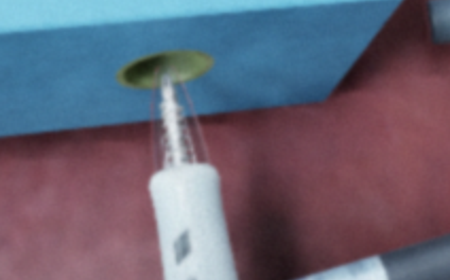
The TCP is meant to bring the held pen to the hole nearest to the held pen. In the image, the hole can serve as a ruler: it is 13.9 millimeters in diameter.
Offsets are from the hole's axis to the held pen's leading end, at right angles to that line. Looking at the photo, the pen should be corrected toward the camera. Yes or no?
No
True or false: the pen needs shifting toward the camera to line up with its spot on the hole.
False
